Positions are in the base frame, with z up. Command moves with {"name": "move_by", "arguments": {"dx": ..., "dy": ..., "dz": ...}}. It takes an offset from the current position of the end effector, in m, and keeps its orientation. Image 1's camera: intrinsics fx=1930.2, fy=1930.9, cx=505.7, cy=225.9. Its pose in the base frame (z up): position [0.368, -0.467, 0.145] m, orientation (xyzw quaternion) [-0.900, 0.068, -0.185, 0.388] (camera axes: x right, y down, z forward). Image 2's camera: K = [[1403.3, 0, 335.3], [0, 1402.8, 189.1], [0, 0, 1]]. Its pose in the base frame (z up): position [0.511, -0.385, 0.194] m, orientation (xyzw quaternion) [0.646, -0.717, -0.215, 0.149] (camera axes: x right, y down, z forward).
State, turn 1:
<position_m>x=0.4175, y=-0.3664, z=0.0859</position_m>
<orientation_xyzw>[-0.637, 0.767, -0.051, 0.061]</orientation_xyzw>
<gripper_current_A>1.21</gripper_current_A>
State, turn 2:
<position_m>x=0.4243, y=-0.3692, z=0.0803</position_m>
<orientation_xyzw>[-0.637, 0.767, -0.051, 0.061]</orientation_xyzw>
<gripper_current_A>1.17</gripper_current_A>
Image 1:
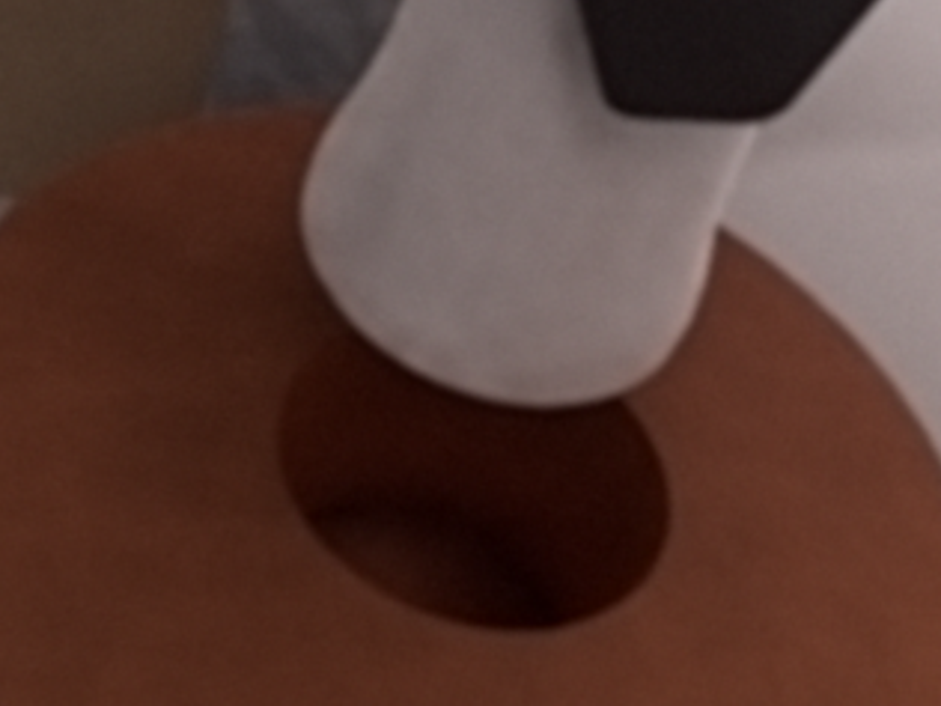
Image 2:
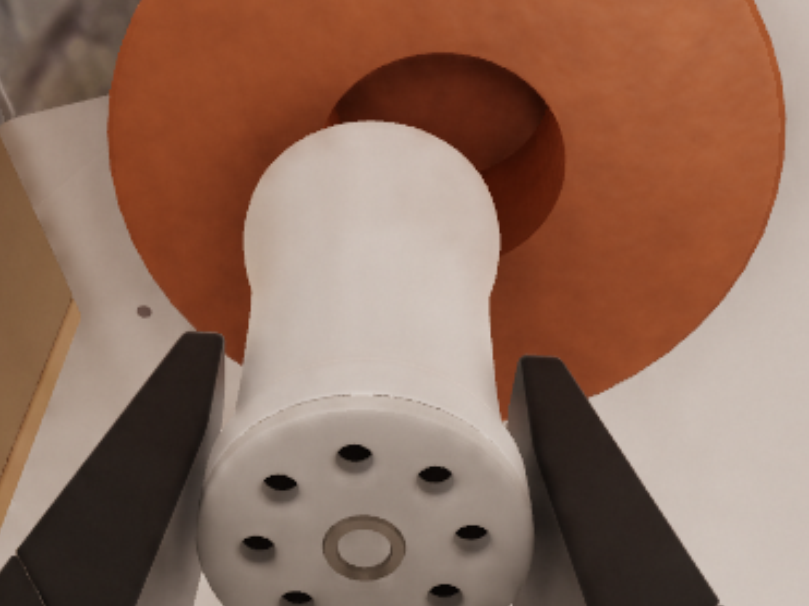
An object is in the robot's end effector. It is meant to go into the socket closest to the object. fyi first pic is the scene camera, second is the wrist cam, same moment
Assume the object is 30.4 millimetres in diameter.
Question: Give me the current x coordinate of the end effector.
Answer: 0.4243
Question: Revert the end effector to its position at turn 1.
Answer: {"name": "move_by", "arguments": {"dx": -0.0068, "dy": 0.0028, "dz": 0.0056}}
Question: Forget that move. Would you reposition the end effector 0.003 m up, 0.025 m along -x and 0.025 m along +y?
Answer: {"name": "move_by", "arguments": {"dx": -0.0250, "dy": 0.0250, "dz": 0.0030}}
